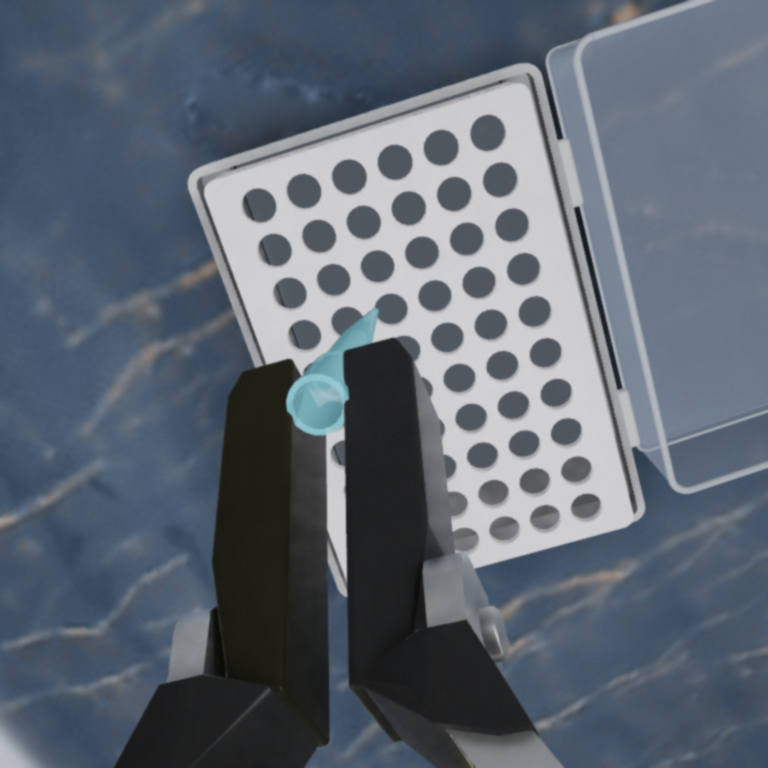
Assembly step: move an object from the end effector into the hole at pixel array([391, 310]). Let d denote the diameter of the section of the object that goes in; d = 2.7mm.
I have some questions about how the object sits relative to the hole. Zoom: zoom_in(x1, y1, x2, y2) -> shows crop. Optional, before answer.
zoom_in(330, 260, 460, 390)
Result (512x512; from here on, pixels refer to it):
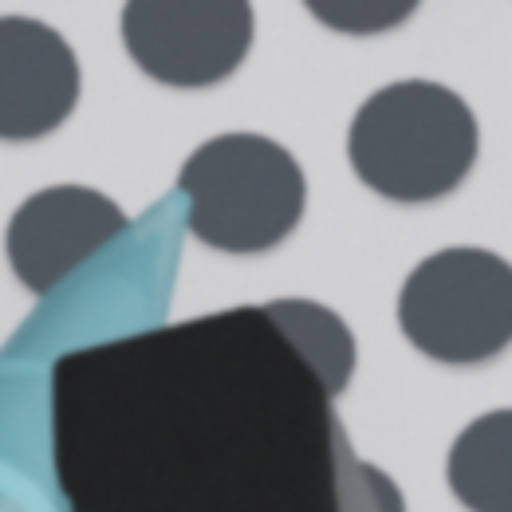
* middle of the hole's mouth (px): (241, 197)
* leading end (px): (177, 202)
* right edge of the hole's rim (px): (307, 197)
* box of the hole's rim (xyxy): [175, 133, 306, 261]
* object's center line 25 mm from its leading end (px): (115, 301)
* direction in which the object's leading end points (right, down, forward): [0.11, -0.27, 0.96]
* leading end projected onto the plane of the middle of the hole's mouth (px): (178, 151)

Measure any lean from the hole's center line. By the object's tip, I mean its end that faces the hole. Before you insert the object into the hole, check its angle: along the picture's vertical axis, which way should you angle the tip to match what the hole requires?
Up

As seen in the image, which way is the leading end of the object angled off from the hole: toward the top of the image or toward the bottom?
bottom

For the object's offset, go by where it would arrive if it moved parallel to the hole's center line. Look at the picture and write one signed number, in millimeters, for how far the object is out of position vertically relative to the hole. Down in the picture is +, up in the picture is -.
-3 mm

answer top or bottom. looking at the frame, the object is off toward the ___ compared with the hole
top

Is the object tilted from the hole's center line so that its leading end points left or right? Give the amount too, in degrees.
right, 7°
